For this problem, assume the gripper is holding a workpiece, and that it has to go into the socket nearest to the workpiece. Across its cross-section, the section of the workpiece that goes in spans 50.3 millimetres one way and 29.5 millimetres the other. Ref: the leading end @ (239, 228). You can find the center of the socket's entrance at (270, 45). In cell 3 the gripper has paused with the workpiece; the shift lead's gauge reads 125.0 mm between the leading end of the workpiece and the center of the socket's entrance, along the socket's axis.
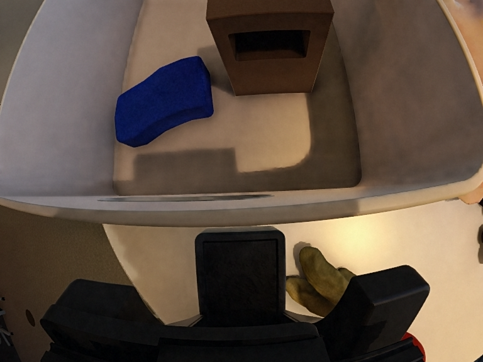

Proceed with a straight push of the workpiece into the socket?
No. Turn the workpiece 9° anticlockwise, as seen from its tail end. Shift the workpiece 24.2 mm to the right. Then slide it straight in.

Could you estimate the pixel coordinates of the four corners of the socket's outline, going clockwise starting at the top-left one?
(227, 34), (311, 29), (305, 58), (235, 61)

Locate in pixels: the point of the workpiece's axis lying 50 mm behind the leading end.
(242, 305)

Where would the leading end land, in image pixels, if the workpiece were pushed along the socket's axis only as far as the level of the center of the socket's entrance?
(236, 48)

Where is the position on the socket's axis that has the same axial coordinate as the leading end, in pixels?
(280, 228)

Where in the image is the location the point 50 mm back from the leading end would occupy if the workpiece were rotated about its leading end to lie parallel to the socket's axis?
(241, 305)

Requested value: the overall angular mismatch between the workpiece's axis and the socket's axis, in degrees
1°
